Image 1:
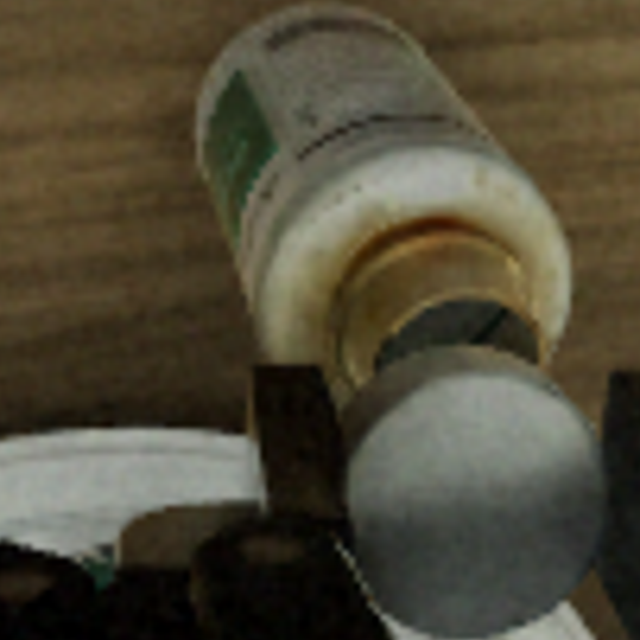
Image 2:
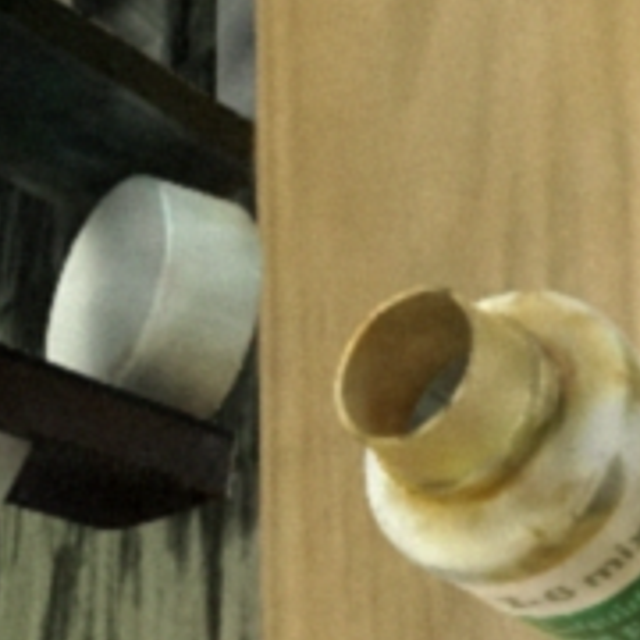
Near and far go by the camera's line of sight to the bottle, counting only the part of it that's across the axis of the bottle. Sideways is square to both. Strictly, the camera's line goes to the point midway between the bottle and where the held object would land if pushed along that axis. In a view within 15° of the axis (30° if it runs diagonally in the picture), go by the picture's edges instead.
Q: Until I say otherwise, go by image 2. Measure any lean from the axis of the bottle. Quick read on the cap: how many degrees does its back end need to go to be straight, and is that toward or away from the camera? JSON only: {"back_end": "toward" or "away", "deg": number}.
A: {"back_end": "toward", "deg": 9}

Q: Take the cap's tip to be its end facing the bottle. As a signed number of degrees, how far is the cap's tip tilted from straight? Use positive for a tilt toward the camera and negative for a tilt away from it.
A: +9°

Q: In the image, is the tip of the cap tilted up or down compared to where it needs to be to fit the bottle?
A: up

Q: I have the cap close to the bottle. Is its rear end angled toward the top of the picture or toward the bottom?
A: Bottom

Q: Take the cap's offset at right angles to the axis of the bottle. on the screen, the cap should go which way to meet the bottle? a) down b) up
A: b
